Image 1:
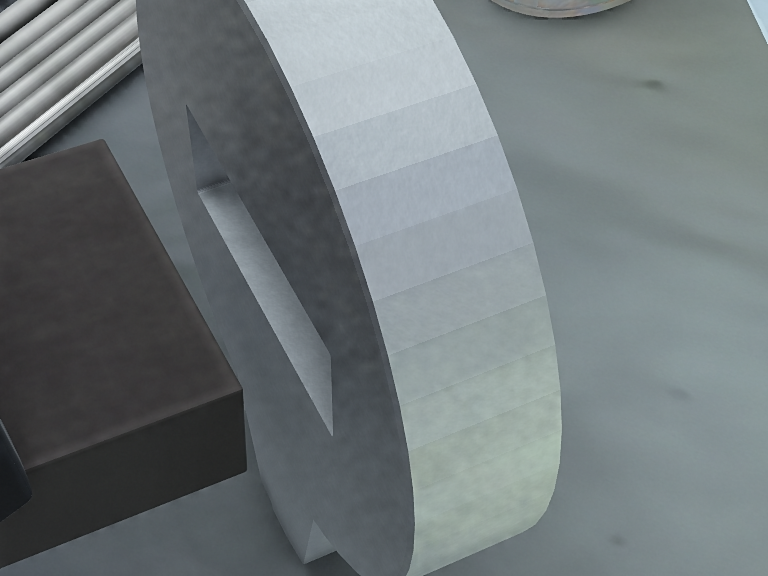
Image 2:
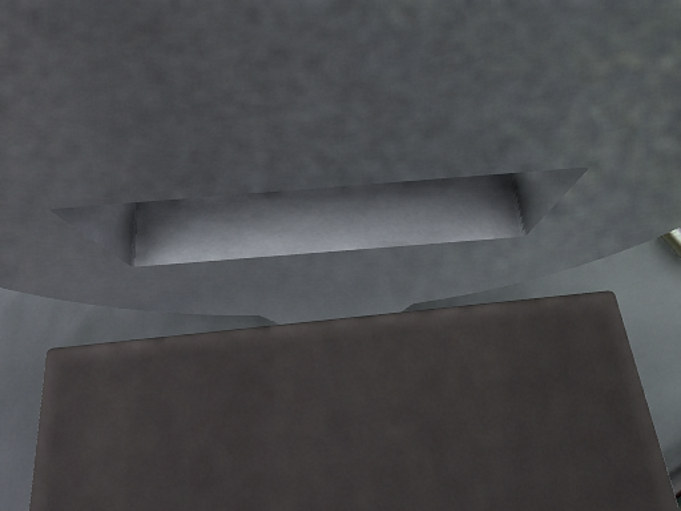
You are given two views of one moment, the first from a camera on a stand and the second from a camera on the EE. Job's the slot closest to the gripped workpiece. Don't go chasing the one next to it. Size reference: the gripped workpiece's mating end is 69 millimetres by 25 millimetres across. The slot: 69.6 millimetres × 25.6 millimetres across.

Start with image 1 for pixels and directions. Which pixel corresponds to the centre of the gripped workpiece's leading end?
(173, 297)

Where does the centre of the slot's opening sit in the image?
(256, 264)

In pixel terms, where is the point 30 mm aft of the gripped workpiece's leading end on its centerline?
(19, 350)

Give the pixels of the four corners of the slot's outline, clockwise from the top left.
(185, 102), (330, 355), (333, 438), (197, 191)

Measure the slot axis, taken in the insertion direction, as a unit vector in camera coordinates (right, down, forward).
[0.90, -0.33, 0.29]

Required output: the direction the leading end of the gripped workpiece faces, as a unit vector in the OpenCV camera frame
[0.89, -0.32, 0.33]

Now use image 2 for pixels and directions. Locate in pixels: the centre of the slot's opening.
(324, 224)

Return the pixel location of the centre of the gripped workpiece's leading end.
(334, 338)

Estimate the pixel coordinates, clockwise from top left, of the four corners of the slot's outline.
(48, 209), (590, 166), (525, 236), (131, 267)

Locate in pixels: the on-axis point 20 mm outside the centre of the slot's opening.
(333, 357)

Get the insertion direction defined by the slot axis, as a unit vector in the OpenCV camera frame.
[-0.07, -0.95, 0.31]

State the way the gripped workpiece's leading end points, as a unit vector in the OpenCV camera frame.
[-0.09, -0.93, 0.35]

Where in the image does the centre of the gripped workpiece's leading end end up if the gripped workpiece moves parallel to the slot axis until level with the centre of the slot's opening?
(326, 226)

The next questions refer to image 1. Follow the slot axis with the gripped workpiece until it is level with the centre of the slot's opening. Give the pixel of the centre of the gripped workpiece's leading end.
(257, 268)

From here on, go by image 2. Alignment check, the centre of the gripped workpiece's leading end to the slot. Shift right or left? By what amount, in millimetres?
Left, 0.3 mm

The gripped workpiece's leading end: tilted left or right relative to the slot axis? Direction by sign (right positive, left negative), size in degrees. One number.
-1

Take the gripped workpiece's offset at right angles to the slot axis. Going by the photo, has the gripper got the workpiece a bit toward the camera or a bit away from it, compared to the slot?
A bit away from the camera, 0.8 mm.

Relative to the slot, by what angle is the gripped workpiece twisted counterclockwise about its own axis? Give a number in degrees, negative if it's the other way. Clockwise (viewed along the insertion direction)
1

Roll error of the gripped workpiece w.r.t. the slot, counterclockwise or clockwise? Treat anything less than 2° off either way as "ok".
ok

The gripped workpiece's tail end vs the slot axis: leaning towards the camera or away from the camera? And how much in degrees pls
Towards, 2°

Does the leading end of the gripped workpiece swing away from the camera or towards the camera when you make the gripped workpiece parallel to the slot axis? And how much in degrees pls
Towards, 2°

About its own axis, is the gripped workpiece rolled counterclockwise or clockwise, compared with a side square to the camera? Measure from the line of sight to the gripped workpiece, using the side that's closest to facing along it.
Counterclockwise

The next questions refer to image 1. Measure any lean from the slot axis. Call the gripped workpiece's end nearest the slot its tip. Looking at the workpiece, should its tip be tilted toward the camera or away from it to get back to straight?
toward

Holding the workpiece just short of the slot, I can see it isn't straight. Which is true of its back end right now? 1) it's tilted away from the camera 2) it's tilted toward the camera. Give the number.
2
